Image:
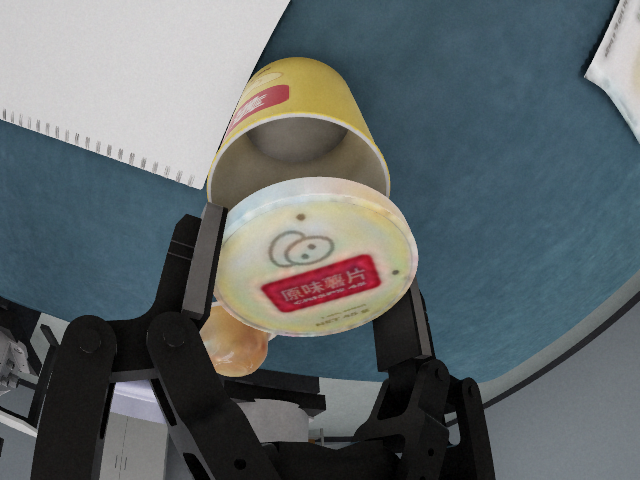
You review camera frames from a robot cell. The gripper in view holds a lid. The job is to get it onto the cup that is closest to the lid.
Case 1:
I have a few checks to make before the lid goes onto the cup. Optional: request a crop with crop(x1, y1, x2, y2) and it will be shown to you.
crop(120, 20, 460, 360)
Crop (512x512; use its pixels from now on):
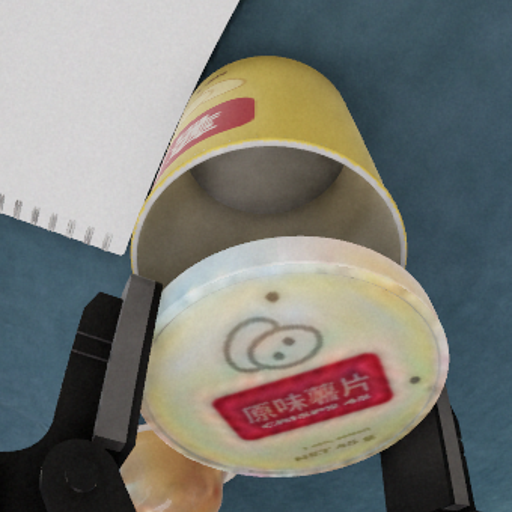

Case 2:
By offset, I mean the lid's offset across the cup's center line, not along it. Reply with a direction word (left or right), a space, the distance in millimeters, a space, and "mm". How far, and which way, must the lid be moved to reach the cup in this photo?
left 3.8 mm

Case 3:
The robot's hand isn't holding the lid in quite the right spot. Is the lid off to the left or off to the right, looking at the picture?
It's off to the right.

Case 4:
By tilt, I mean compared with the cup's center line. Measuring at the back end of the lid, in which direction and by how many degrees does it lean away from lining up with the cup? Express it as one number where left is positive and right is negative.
-2°

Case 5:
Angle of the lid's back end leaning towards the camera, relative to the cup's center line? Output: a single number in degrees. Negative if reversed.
+1

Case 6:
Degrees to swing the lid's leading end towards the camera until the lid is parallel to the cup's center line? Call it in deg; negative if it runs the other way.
+1
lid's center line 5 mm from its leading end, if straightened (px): (291, 383)
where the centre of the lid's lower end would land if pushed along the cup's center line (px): (286, 314)
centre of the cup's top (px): (269, 270)
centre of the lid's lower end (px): (290, 366)
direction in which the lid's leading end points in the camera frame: [-0.10, -0.68, 0.73]
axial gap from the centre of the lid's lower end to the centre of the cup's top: 18.1 mm

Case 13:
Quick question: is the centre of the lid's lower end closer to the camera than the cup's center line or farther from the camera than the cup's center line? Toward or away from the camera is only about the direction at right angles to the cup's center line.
farther

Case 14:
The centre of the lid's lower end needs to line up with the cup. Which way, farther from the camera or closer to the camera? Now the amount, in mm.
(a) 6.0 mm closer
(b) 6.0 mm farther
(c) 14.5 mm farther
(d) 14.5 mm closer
d
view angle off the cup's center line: 37 deg
